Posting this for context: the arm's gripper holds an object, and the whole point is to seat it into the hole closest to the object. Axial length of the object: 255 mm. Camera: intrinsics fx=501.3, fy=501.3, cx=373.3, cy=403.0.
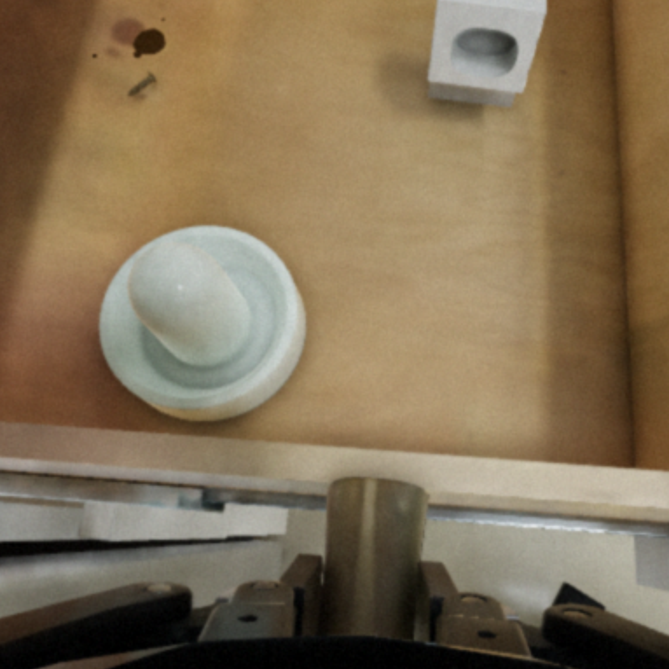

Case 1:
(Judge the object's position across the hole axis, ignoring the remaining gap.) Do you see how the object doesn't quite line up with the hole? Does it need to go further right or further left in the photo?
It needs to go further right.
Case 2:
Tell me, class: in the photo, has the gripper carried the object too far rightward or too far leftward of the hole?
It has carried it too far leftward.
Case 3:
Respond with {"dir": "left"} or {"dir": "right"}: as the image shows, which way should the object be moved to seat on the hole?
{"dir": "right"}
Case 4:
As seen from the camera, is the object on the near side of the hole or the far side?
far
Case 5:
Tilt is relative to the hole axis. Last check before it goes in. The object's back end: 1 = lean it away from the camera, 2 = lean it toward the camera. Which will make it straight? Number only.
1
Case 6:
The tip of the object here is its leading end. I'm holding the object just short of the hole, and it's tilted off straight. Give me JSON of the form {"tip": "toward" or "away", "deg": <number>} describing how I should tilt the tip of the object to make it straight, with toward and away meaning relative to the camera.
{"tip": "toward", "deg": 13}
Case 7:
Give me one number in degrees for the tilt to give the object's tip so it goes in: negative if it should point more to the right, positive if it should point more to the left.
-4°
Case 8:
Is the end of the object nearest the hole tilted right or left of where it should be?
left
